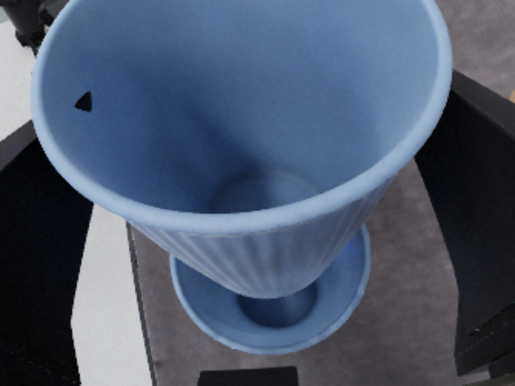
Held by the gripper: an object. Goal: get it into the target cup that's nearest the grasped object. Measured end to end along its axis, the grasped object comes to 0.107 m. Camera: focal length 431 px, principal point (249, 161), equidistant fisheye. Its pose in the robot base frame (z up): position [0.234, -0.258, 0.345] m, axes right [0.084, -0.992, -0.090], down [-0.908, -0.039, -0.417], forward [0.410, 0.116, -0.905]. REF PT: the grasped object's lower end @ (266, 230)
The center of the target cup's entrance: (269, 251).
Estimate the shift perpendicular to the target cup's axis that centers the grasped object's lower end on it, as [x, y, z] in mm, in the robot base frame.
[-7.5, -1.4, 0.0]
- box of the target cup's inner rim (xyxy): [175, 165, 363, 348]
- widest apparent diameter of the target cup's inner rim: 190 px
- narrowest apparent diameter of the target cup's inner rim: 182 px
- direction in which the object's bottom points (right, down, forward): [0.10, 0.50, 0.86]
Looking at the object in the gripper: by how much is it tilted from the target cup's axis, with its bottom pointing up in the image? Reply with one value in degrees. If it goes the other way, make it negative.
-6
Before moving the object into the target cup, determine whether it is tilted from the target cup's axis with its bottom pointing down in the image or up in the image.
down
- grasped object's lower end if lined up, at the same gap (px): (269, 249)
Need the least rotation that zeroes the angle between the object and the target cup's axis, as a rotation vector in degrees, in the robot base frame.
[1, -6, 0]
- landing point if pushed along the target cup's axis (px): (267, 233)
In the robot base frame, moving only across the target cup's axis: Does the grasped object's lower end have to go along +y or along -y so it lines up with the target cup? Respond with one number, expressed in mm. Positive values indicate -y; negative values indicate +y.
1.4
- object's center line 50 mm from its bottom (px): (256, 169)
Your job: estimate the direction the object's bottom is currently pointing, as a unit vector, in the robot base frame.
[-0.10, -0.02, -1.00]
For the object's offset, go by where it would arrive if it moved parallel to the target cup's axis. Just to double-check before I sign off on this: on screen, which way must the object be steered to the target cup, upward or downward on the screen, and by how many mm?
Downward, 7.6 mm
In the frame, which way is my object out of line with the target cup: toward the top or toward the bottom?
top
